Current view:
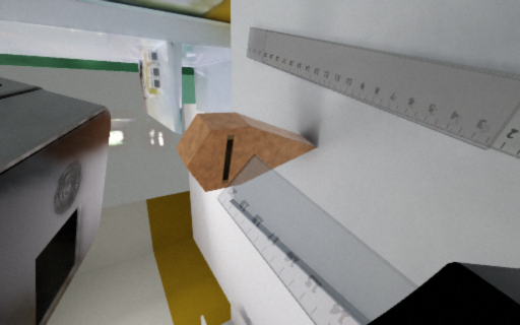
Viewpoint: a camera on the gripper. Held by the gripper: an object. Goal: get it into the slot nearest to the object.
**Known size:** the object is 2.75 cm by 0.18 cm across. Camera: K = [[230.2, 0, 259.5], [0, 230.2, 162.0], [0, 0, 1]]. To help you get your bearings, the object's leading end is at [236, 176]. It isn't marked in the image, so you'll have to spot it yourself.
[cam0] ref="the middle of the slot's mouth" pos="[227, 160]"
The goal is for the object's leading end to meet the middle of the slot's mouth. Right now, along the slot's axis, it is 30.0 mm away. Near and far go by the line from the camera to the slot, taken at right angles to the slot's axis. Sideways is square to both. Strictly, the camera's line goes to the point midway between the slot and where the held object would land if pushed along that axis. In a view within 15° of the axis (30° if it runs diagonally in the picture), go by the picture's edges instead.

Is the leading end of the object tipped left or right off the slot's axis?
left

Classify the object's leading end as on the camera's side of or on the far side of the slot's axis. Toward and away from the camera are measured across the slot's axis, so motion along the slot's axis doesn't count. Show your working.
Leading end at [236, 176], slot at [227, 160]
Gap along the axis ≈ 30.0 mm
Pushed straight in, it lands at [213, 145]
Its miss has a component of 20.9 px towards the camera
Scale that way ≈ 1.34 px/mm
Offset = 20.9 / 1.34 = 15.6 mm
=> camera's side

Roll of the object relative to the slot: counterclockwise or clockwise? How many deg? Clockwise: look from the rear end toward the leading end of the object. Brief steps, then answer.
Across its leading end, its midline runs from [217, 198] to [255, 154]
Matched to the slot, that would run from [233, 199] to [239, 150]
So it's rolled about 41° clockwise
=> clockwise, 41 degrees

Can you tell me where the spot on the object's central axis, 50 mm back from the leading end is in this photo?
[314, 256]

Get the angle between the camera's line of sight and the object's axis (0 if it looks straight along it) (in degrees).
47 degrees

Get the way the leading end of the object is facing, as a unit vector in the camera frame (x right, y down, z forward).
[-0.58, -0.48, 0.66]

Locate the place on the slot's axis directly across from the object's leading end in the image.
[251, 191]

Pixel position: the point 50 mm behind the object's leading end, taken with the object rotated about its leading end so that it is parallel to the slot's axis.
[303, 266]
